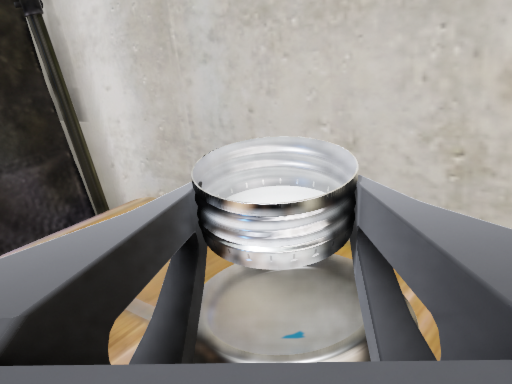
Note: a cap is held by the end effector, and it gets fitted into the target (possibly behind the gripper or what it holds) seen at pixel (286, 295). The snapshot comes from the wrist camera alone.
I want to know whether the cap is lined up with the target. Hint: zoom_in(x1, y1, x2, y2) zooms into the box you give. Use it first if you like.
zoom_in(210, 84, 510, 384)
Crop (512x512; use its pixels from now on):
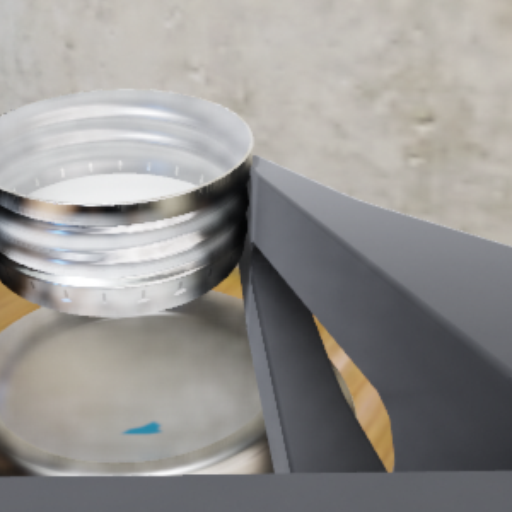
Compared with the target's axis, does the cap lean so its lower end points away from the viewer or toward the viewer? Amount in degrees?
7 degrees away
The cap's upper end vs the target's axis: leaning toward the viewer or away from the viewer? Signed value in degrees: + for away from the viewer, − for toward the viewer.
-7
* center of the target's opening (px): (130, 360)
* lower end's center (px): (114, 243)
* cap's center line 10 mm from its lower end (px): (111, 183)
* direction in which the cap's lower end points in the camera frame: [0.07, 0.89, 0.45]
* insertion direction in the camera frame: [0.13, 0.93, 0.34]
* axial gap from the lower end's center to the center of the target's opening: 19.8 mm
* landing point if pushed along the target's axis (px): (128, 359)
